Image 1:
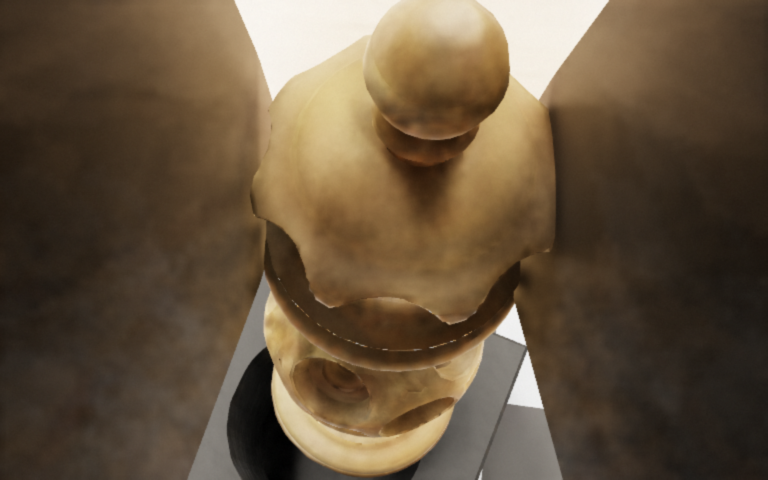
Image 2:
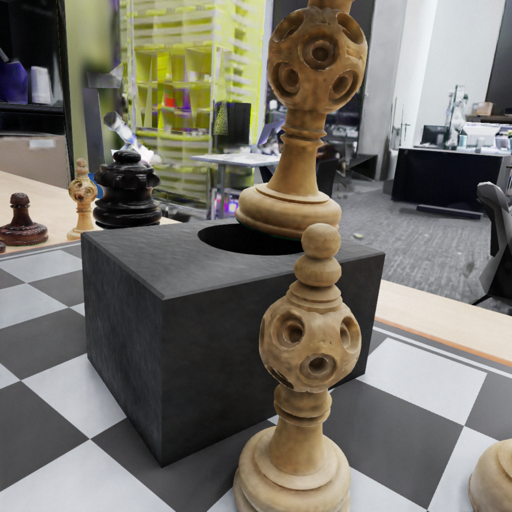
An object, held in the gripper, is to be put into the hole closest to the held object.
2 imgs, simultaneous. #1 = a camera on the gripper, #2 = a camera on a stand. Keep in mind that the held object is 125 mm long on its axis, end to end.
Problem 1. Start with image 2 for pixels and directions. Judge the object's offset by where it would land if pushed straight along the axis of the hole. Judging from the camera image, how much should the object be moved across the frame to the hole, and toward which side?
10.0 mm toward the left

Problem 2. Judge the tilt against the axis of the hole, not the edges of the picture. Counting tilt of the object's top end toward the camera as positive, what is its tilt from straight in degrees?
2°

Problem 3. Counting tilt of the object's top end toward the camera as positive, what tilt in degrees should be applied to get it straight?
-2°

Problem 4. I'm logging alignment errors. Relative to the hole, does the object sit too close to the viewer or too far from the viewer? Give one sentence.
It sits too far from the viewer.

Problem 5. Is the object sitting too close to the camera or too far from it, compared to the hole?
Too far

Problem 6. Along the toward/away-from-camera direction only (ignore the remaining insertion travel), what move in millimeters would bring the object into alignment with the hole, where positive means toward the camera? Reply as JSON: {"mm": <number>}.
{"mm": 2.7}

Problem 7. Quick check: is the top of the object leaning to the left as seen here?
No.
